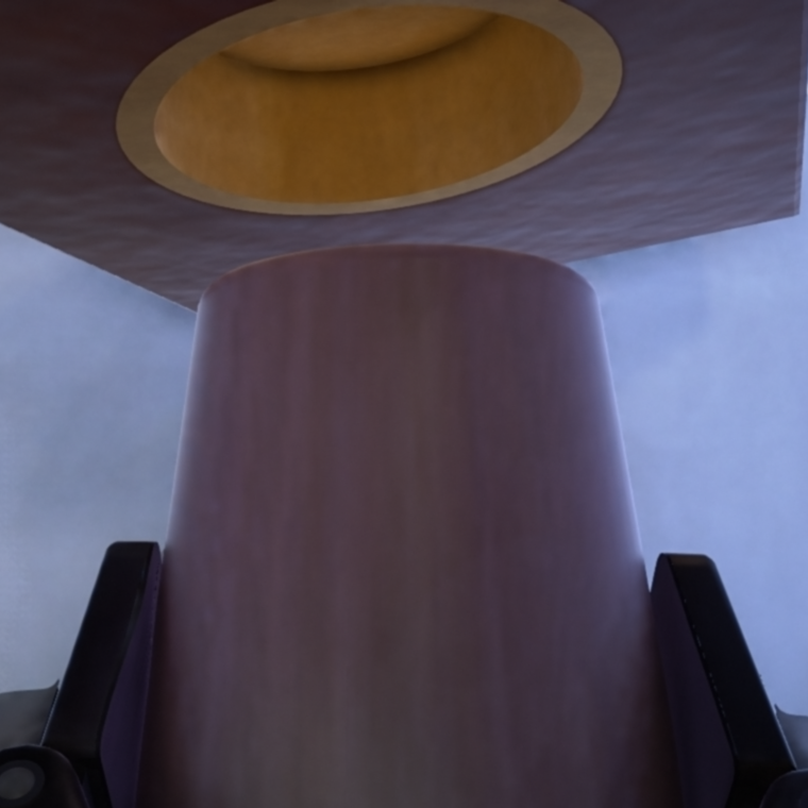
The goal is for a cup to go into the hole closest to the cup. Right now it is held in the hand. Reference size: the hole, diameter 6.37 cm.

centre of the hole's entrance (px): [367, 122]
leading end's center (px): [395, 294]
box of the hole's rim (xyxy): [154, 5, 583, 203]
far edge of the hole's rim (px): [377, 200]
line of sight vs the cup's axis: 76 degrees
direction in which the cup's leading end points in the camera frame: [0.00, -0.99, 0.14]
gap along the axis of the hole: 27.0 mm
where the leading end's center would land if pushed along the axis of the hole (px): [376, 121]
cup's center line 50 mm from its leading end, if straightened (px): [435, 645]
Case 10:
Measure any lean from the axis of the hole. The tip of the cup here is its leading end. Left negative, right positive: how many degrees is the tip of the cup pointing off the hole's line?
6°
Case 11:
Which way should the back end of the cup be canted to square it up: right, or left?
It should be canted right.
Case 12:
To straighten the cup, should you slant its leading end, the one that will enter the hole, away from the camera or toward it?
away
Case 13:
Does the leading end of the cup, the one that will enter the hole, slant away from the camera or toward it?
toward
